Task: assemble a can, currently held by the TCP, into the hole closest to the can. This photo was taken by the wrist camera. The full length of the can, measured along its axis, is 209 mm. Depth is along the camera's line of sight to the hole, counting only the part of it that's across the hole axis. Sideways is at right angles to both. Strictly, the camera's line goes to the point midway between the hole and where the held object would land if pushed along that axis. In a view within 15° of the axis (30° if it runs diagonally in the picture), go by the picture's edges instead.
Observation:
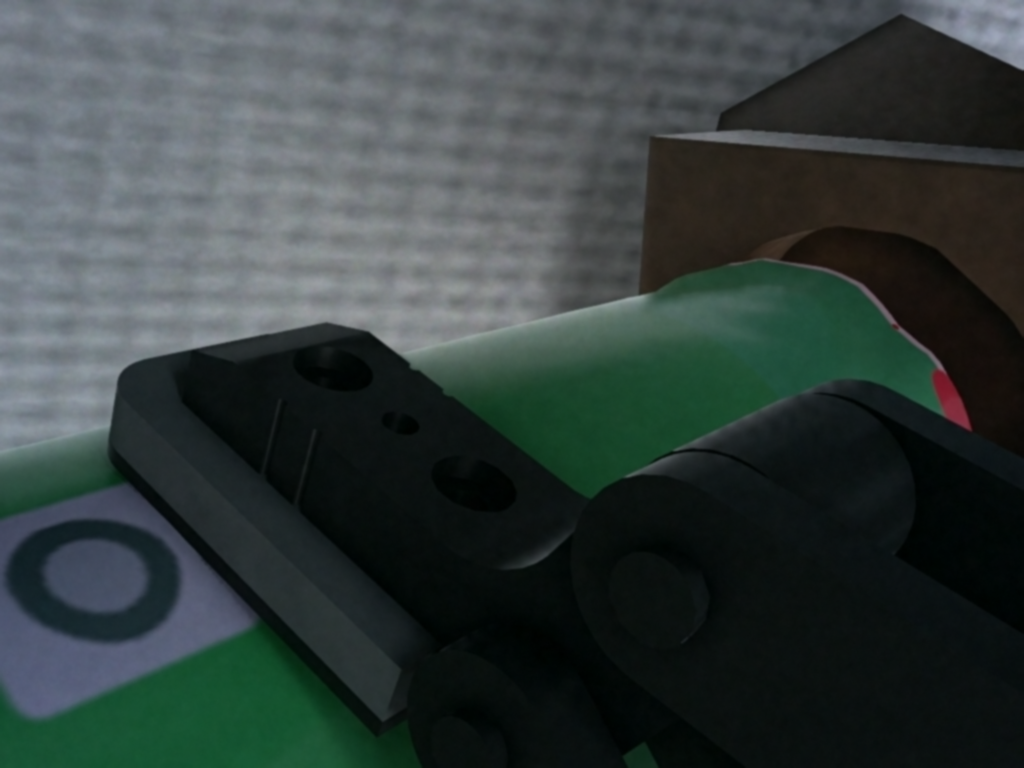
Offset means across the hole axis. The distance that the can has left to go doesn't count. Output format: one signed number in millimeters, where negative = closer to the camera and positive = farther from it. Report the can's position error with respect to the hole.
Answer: 4.8
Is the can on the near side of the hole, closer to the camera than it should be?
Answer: No
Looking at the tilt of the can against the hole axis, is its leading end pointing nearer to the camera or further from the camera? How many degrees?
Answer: Nearer, 0.7°
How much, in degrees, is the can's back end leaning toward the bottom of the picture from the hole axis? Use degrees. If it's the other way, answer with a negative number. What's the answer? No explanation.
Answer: -1.3
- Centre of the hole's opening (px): (845, 411)
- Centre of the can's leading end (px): (776, 449)
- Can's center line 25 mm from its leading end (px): (710, 483)
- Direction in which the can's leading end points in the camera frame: [0.63, -0.19, 0.75]
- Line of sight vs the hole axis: 25.5°
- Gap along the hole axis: 23.1 mm
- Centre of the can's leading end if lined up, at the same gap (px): (797, 439)
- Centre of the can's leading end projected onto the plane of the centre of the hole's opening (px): (825, 420)
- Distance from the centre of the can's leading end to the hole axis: 4.9 mm
